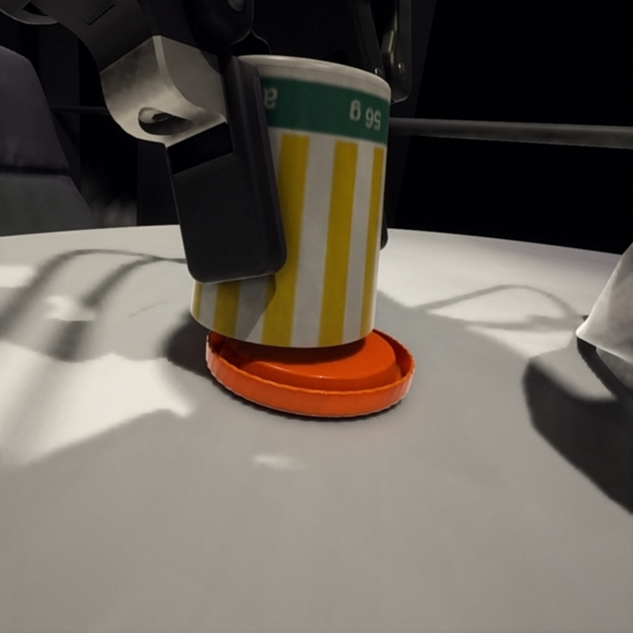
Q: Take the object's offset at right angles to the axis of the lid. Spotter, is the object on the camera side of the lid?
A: No
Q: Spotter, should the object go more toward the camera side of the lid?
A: Yes
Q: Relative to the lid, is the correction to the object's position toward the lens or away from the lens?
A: Toward the lens
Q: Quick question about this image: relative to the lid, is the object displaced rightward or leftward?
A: It's displaced leftward.
